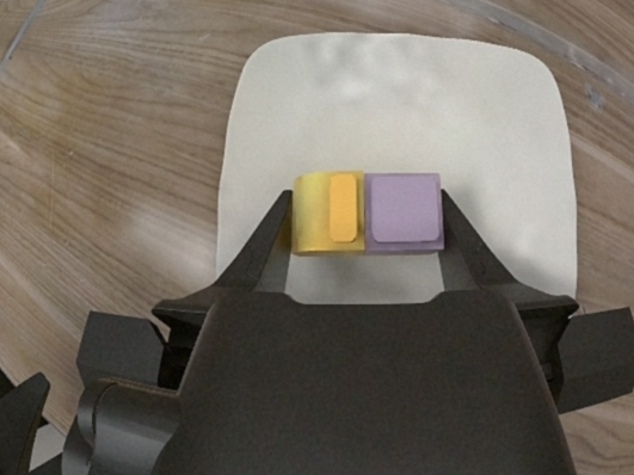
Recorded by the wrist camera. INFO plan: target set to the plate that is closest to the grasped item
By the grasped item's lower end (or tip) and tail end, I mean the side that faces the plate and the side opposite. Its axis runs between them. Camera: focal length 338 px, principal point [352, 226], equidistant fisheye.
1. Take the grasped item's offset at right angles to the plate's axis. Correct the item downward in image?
No

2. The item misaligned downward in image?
Yes

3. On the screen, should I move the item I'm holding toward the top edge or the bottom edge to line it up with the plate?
top

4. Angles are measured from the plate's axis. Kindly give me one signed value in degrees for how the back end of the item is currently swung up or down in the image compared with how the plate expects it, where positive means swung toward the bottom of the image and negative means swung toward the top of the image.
-4°

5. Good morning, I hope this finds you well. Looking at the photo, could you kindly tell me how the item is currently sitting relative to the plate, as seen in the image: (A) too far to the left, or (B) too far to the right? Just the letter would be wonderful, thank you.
A
